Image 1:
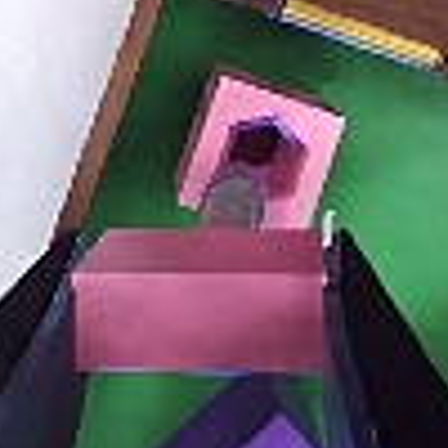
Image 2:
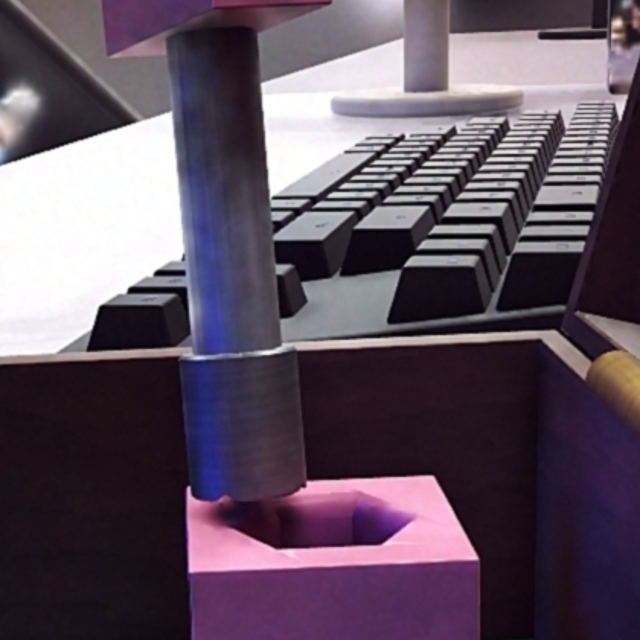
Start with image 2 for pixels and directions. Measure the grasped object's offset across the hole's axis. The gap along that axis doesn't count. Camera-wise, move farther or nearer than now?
Nearer
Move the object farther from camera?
No
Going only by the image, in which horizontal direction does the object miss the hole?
Leftward
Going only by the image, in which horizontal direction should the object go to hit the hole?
Rightward
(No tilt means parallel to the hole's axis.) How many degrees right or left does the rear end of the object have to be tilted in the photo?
3° right.
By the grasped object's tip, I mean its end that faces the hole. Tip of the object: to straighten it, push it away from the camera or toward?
Away
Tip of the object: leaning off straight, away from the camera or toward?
Toward
